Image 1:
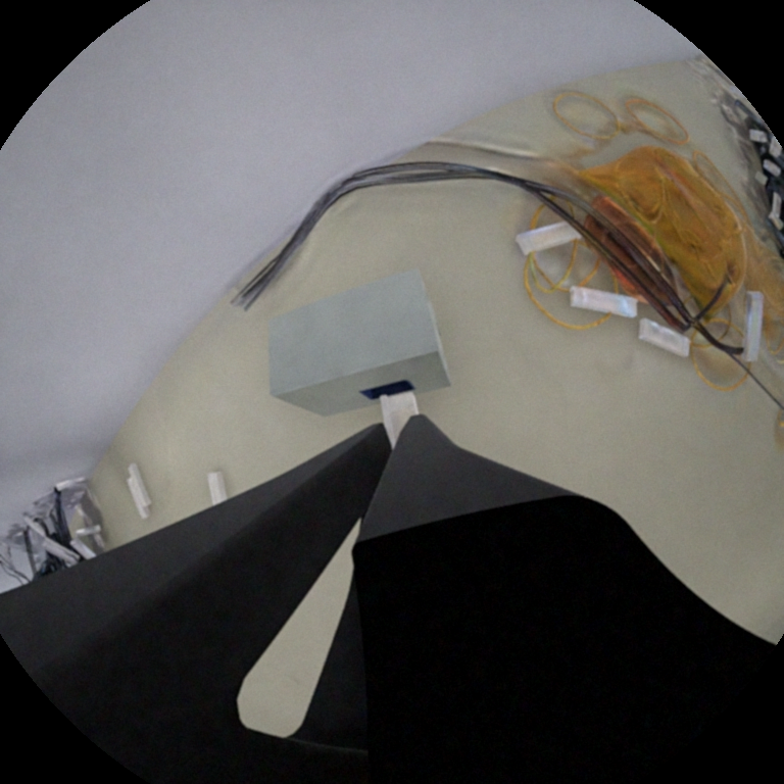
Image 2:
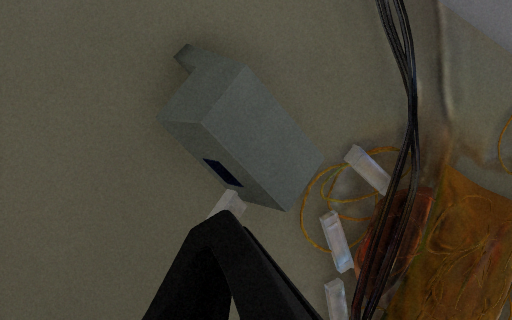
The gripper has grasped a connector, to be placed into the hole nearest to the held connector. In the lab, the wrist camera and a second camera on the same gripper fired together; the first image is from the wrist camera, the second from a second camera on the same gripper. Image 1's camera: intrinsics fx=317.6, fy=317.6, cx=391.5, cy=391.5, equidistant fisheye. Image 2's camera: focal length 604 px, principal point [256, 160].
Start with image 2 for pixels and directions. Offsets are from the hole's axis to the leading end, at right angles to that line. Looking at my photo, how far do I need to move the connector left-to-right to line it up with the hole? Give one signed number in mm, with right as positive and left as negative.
-8.4 mm
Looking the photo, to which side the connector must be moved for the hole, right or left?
Left
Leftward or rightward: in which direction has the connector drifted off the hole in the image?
Rightward
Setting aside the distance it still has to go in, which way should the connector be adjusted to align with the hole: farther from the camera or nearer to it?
Farther
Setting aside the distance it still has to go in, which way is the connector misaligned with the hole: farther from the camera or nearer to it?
Nearer
